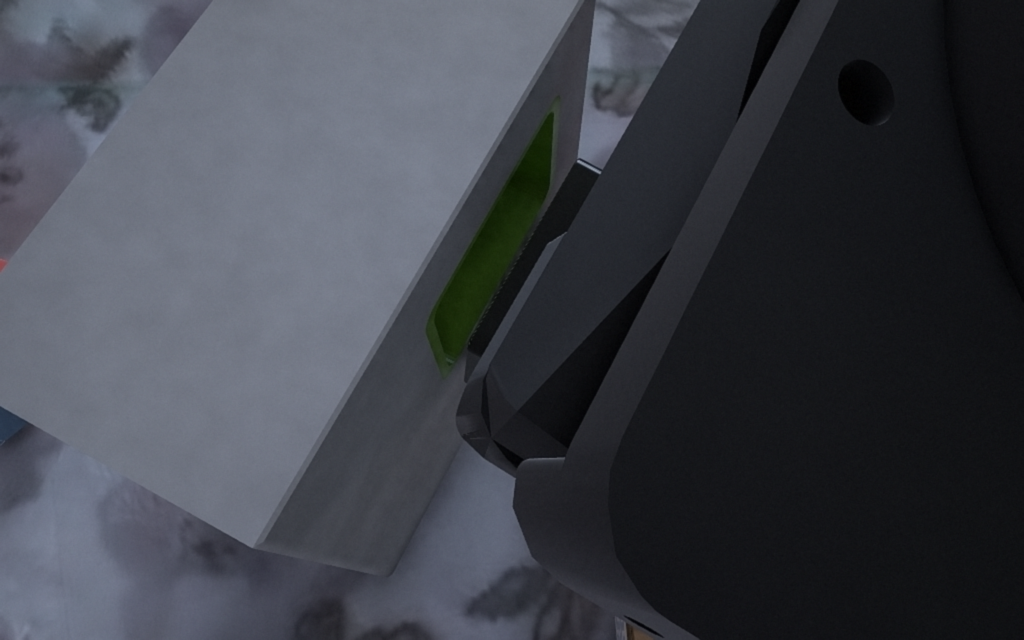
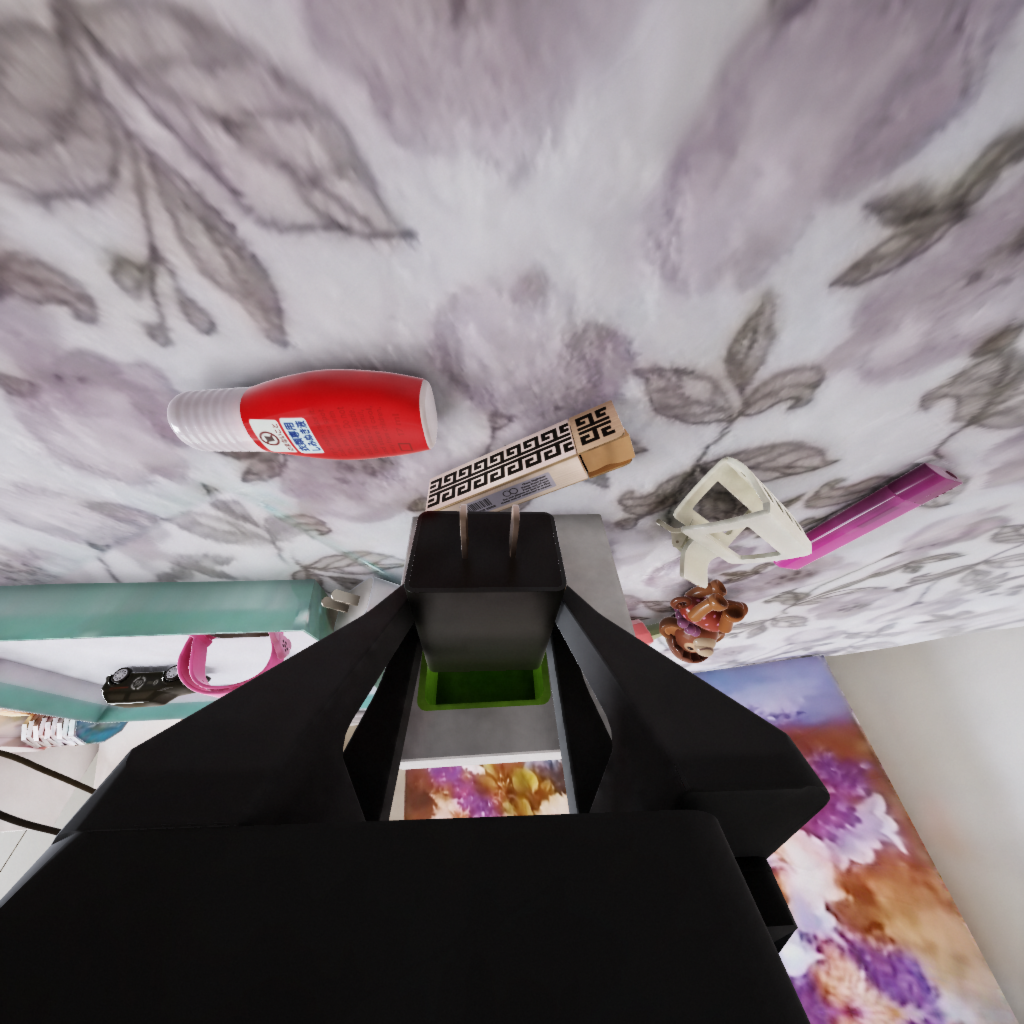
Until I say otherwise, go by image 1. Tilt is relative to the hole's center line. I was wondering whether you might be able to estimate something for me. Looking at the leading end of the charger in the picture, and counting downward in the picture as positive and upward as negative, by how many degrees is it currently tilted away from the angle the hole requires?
-3°

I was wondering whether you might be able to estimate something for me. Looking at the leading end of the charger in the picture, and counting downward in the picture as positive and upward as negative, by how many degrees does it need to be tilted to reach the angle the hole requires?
+3°

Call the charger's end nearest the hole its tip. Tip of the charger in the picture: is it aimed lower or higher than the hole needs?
higher

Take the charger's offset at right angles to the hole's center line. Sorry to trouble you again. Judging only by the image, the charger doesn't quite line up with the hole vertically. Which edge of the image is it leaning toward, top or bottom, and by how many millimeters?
Bottom, 3 mm

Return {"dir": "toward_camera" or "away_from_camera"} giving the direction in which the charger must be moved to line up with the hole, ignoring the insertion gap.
{"dir": "toward_camera"}

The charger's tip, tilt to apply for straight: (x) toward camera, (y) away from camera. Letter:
y

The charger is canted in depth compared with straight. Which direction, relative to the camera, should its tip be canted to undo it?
Away from the camera

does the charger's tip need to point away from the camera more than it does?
yes
